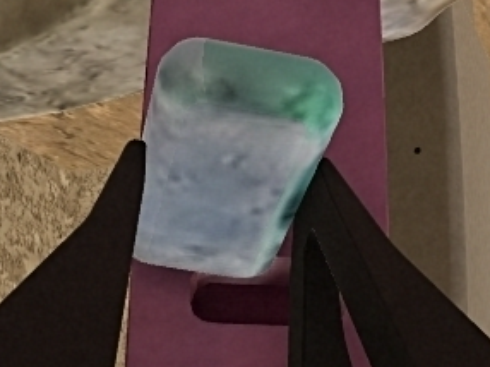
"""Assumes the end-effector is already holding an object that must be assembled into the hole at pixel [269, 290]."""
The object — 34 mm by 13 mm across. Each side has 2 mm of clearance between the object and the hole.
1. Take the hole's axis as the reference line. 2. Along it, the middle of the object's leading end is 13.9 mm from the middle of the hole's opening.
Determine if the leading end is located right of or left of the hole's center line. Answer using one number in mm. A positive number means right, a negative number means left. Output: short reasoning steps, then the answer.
Leading end at (193, 255), hole at (269, 290)
Gap along the axis ≈ 13.9 mm
Pushed straight in, it lands at (193, 267)
Its miss has a component of 75.7 px left
Scale that way ≈ 4.16 px/mm
Offset = 75.7 / 4.16 = 18.2 mm
=> -18.2

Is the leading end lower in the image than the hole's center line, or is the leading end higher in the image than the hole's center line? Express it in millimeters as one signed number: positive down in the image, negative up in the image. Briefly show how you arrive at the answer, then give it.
Leading end at (193, 255), hole at (269, 290)
Gap along the axis ≈ 13.9 mm
Pushed straight in, it lands at (193, 267)
Its miss has a component of 22.0 px up in the image
Scale that way ≈ 4.05 px/mm
Offset = 22.0 / 4.05 = 5.4 mm
=> -5.4

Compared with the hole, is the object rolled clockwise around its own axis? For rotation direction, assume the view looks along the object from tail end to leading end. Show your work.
Across its leading end, its midline runs from (131, 245) to (255, 264)
Matched to the hole, that would run from (131, 247) to (255, 262)
So it's rolled about 3° clockwise
=> yes

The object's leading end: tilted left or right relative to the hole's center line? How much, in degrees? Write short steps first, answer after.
Leading end at (193, 255)
50 mm back along its center line: (244, 107)
If it were straight, that would be at (196, 191)
The difference has a component of 48.7 px right
At about 5.64 px/mm, that's 48.7 / 5.64 = 8.6 mm
Its tail end leans asin(8.6 / 50) = 10° that way, so its leading end points left
=> left, 10 degrees

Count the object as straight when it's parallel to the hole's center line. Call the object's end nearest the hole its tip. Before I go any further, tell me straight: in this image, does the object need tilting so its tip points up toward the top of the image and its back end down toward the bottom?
Yes

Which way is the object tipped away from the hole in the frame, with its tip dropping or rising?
dropping

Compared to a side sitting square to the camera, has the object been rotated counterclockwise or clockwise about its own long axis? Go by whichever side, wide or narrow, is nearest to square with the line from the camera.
counterclockwise

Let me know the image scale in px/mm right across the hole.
4.1

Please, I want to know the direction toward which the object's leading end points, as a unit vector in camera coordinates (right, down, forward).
[-0.21, 0.69, 0.69]
